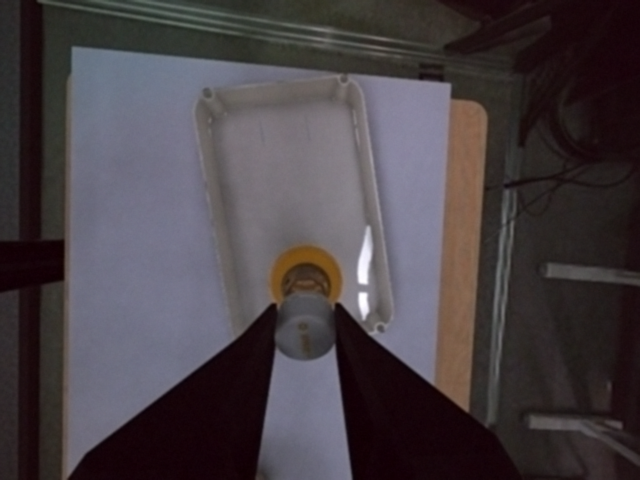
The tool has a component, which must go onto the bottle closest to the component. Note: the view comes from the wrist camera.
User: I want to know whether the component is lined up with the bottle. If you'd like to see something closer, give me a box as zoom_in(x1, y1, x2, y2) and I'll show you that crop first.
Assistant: zoom_in(240, 250, 360, 370)
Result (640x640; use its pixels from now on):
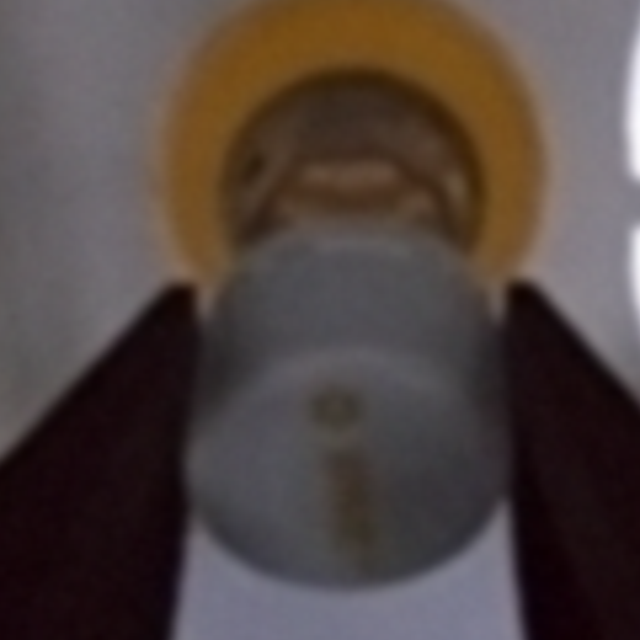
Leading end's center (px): [352, 333]
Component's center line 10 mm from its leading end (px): [350, 407]
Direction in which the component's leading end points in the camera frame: [-0.05, -0.41, 0.91]
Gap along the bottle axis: 9 mm
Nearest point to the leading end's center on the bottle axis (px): [352, 280]
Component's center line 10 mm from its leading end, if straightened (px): [352, 372]
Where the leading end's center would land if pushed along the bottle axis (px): [352, 303]

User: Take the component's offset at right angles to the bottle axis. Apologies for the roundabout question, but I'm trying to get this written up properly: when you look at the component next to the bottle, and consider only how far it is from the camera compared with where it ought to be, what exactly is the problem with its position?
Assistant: It's too far from the camera

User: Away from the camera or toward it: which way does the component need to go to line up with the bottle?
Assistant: toward

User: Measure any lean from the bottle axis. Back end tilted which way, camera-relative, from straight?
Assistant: Away from the camera.

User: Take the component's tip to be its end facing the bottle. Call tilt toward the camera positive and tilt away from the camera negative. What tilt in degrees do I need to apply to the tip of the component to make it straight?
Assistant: -22°
